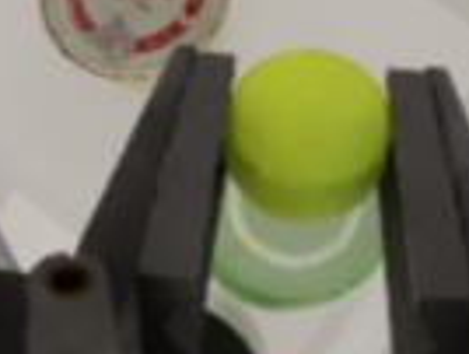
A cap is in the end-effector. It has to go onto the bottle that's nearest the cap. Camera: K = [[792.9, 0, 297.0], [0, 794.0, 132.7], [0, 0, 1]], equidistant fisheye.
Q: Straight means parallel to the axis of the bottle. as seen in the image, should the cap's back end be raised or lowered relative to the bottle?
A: it should be lowered.

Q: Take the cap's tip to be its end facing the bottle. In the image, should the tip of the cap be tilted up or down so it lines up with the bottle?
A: up

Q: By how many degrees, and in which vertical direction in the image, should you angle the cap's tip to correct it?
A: 23° up

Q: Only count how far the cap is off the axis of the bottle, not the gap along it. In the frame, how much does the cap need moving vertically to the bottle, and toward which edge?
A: 8.2 mm, toward the bottom edge

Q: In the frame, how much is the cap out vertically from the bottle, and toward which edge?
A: 8.2 mm, toward the top edge
